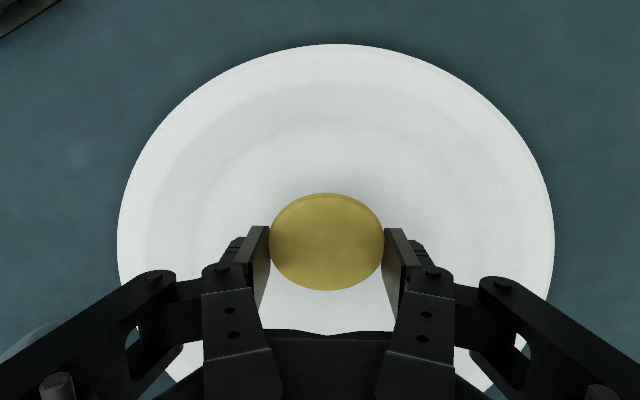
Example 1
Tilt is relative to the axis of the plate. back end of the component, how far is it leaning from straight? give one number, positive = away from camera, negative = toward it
+14.8°
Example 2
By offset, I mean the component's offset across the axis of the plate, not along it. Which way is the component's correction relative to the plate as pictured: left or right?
Right
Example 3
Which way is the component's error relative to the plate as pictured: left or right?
Left
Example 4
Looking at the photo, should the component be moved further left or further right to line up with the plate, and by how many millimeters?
Further right, 3 mm
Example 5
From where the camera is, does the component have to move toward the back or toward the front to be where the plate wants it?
back
